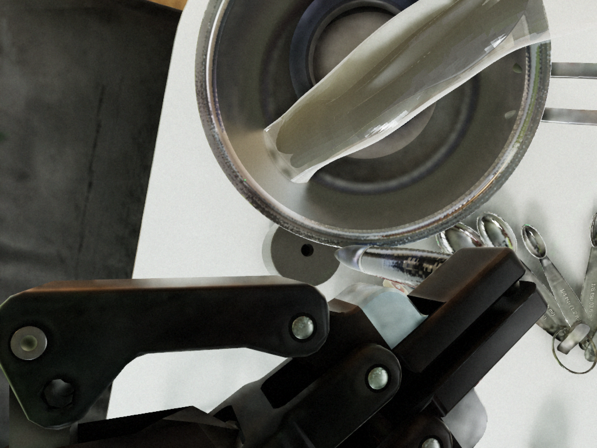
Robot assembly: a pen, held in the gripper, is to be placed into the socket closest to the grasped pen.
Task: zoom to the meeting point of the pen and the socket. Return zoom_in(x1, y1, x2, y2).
zoom_in(250, 180, 370, 300)
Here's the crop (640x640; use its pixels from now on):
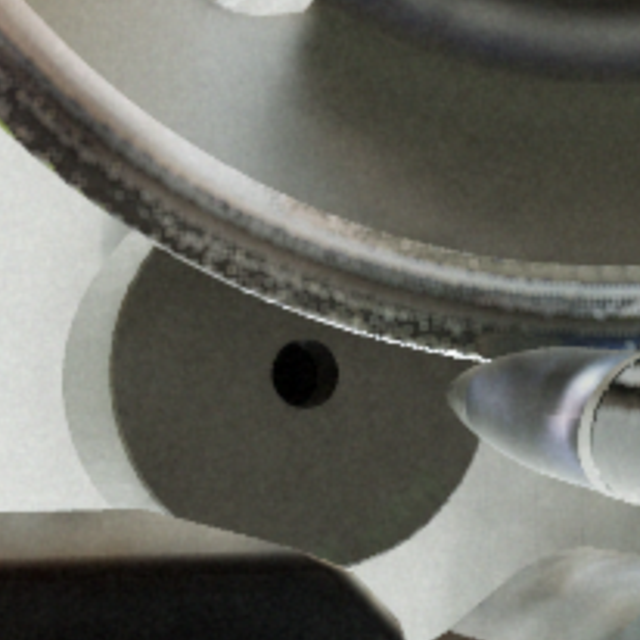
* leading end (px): (462, 393)
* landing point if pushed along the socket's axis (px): (269, 407)
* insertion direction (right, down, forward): [-0.24, 0.08, 0.97]
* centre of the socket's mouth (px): (305, 373)
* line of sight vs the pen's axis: 17°
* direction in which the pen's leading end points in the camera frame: [-0.21, 0.01, 0.98]
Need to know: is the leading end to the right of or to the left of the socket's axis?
left
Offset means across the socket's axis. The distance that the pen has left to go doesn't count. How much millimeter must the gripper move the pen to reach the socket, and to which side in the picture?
5 mm to the right
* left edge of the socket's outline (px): (271, 373)
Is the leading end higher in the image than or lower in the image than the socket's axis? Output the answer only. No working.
lower
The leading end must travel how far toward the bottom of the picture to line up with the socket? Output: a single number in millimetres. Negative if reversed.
-4
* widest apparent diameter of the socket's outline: 70 px
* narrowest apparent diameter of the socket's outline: 67 px
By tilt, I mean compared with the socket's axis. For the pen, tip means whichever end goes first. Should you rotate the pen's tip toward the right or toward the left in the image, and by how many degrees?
Toward the left, 2°
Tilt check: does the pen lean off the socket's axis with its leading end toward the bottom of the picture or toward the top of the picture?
up
